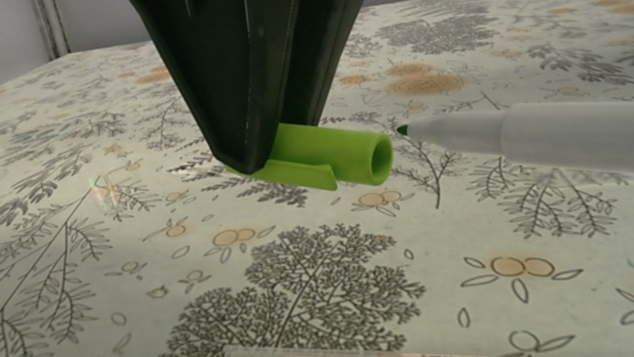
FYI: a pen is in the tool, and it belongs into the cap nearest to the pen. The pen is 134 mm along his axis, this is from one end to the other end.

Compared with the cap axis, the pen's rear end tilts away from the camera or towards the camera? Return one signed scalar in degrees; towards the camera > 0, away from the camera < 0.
12
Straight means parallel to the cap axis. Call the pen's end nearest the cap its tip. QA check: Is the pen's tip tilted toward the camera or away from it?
The tip is tilted 12° away from the camera.
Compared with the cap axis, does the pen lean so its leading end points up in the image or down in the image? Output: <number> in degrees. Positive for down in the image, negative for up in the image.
2
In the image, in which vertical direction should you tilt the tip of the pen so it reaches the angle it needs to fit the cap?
Up
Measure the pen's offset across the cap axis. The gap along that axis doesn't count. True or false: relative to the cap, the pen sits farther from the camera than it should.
False
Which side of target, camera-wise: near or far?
Near.
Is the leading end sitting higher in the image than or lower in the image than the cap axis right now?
higher
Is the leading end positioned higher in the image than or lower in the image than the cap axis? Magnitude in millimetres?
6 mm higher
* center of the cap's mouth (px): x=381, y=160
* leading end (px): x=396, y=129
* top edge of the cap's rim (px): x=383, y=139
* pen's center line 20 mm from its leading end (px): x=494, y=133
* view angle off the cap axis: 64°
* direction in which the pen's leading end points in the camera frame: [-0.59, -0.07, 0.80]
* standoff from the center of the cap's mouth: 3 mm
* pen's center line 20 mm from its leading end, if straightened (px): x=503, y=139
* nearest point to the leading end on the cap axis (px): x=394, y=161
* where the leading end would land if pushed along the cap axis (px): x=383, y=128
